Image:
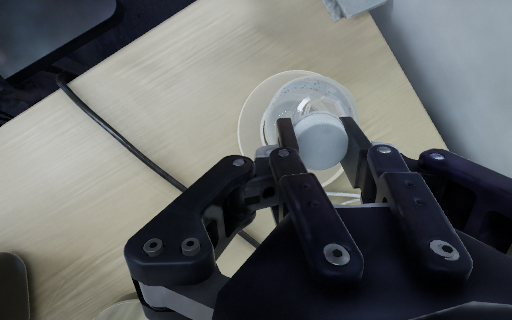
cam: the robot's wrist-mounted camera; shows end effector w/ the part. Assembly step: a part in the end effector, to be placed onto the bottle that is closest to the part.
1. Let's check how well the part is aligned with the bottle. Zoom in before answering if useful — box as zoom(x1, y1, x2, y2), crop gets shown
zoom(250, 70, 380, 200)
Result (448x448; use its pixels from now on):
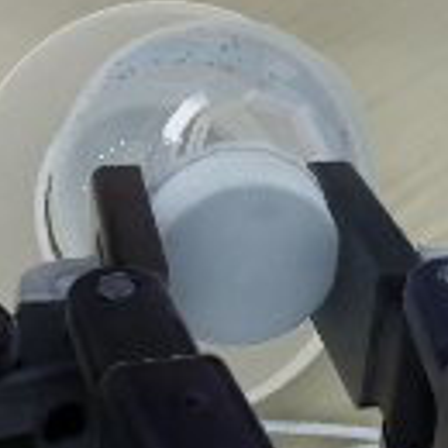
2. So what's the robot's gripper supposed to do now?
Tilt the part's rear end 28° up in the image, pivoting on its leading end. Move the part 7.0 mm right and 10.7 mm up in the image. Then slide it straight on.
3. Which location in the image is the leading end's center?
(228, 228)
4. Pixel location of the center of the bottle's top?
(259, 162)
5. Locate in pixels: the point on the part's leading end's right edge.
(324, 227)
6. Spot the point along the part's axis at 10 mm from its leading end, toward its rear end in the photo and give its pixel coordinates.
(241, 261)
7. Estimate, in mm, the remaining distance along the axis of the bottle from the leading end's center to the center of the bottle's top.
Unclear when looking along the axis: roughly 6 to 25 mm. A side view would help.
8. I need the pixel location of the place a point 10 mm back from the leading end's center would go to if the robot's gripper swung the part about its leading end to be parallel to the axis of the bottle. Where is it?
(240, 227)
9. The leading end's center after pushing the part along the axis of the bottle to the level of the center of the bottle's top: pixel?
(214, 229)
